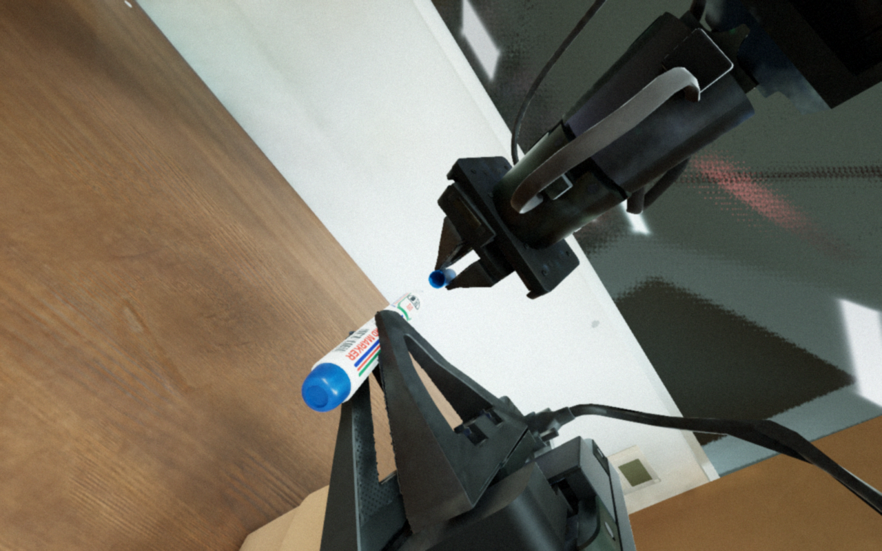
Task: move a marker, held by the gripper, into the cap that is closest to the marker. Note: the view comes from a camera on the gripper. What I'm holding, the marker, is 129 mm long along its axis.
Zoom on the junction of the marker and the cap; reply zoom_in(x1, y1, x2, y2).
zoom_in(390, 240, 490, 340)
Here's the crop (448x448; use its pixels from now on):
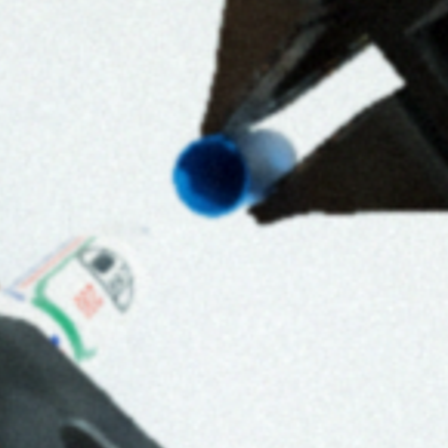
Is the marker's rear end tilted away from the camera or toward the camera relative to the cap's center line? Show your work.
Leading end at (143, 233)
30 mm back along its center line: (92, 284)
If it were straight, that would be at (67, 260)
The difference has a component of 15.1 px toward the camera
At about 6.25 px/mm, that's 15.1 / 6.25 = 2.4 mm
Its rear end leans asin(2.4 / 30) = 5° that way, so its leading end points away from the camera
Answer: toward
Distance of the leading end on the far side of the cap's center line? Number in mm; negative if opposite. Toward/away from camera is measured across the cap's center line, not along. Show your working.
Leading end at (143, 233), cap at (210, 177)
Gap along the axis ≈ 25.7 mm
Pushed straight in, it lands at (194, 215)
Its miss has a component of 27.7 px away from the camera
Scale that way ≈ 5.03 px/mm
Offset = 27.7 / 5.03 = 5.5 mm
Answer: 5.5
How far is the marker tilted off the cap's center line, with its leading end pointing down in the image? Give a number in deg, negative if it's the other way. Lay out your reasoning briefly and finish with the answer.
Leading end at (143, 233)
30 mm back along its center line: (92, 284)
If it were straight, that would be at (67, 260)
The difference has a component of 29.8 px down in the image
At about 6.86 px/mm, that's 29.8 / 6.86 = 4.3 mm
Its rear end leans asin(4.3 / 30) = 8° that way, so its leading end points up in the image
Answer: -8
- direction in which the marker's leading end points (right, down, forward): [0.18, -0.19, 0.97]
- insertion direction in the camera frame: [0.30, -0.08, 0.95]
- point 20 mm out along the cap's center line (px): (173, 187)
